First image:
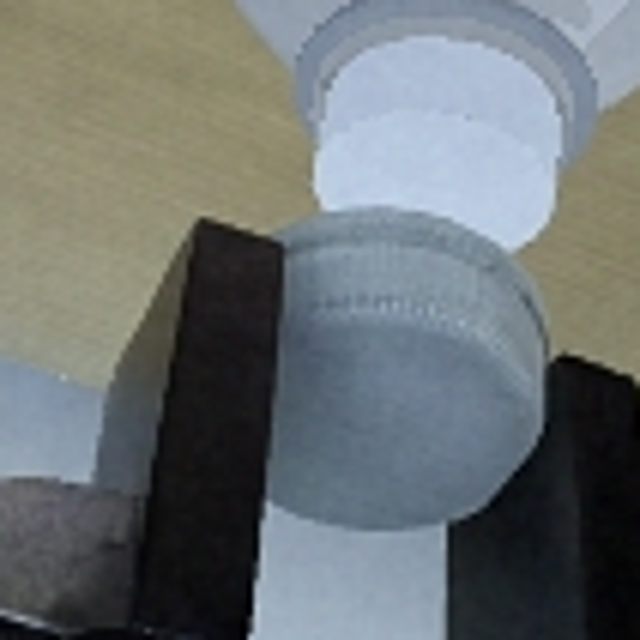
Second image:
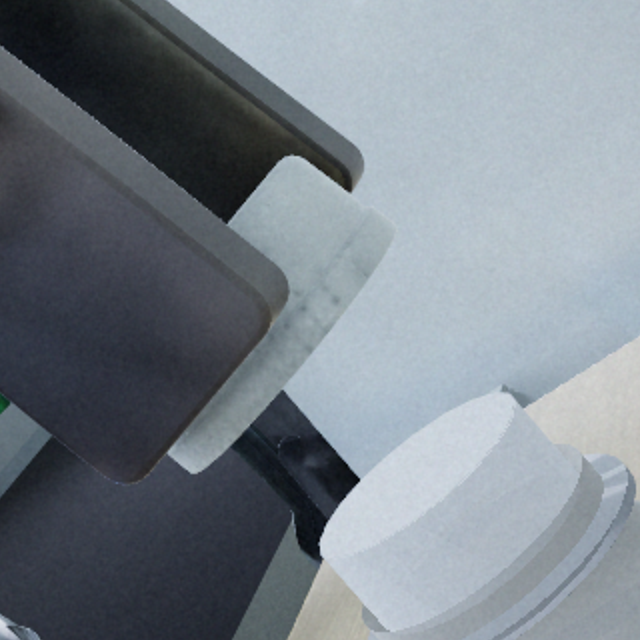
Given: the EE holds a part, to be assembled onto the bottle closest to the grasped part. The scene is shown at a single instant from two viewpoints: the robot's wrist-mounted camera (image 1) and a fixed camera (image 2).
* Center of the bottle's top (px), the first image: (433,192)
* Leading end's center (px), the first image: (381,329)
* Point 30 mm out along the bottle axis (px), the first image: (396,484)
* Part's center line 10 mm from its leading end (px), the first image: (375,419)
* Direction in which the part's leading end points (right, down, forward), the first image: [0.01, -0.63, 0.77]
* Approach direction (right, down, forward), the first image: [0.09, -0.75, 0.65]
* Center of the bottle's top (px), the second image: (413,473)
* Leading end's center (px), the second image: (294,350)
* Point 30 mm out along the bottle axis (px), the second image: (195,223)
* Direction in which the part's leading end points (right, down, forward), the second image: [0.77, 0.63, -0.04]
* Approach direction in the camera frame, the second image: [0.66, 0.75, 0.05]
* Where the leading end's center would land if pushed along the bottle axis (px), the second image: (412,485)
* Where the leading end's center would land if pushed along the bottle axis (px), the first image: (402,183)

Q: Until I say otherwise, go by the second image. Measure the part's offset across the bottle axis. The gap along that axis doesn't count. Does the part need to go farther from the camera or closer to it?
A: Farther from the camera, by 2.8 mm.

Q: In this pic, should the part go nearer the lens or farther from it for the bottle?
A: Farther

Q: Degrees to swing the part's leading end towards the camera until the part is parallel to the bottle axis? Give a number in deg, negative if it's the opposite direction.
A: -4

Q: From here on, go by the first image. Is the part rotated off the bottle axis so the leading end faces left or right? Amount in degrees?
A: Left, 3°

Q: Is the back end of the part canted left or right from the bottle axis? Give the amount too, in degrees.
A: Right, 3°
